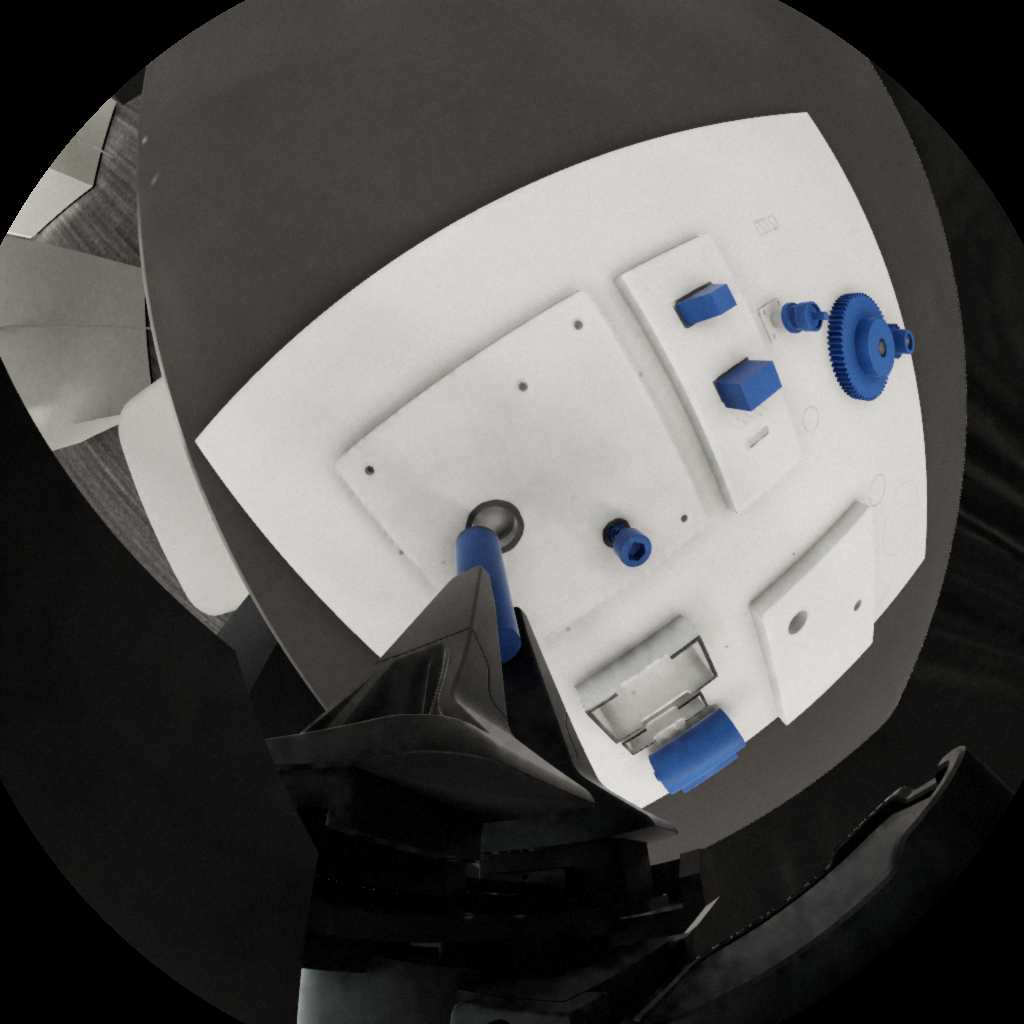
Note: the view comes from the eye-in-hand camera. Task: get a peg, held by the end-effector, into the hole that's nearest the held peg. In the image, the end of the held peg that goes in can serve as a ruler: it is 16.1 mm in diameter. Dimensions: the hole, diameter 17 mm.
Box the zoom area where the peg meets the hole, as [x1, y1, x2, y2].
[400, 480, 520, 600]
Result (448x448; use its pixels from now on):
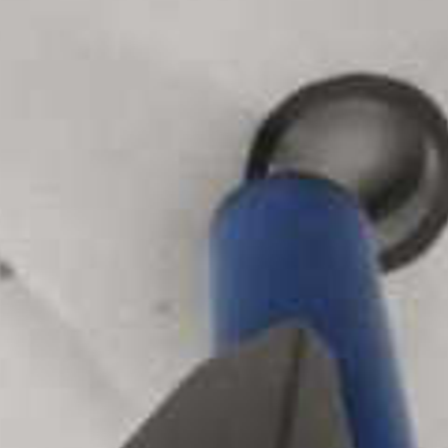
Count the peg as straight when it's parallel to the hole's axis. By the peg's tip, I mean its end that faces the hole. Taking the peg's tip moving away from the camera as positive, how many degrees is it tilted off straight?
-9°
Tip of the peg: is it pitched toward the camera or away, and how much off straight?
Toward, 9°
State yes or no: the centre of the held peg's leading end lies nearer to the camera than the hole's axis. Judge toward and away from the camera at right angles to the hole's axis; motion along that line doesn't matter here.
No
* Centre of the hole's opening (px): (354, 180)
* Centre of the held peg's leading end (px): (288, 240)
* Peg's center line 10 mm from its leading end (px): (296, 299)
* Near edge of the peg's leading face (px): (270, 170)
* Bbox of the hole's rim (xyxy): [268, 98, 438, 259]
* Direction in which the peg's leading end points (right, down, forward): [-0.14, -0.46, 0.87]
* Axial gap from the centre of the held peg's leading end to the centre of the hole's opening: 6.1 mm
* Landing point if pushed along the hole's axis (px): (284, 217)
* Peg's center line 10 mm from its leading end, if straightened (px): (295, 283)
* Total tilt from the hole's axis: 10°
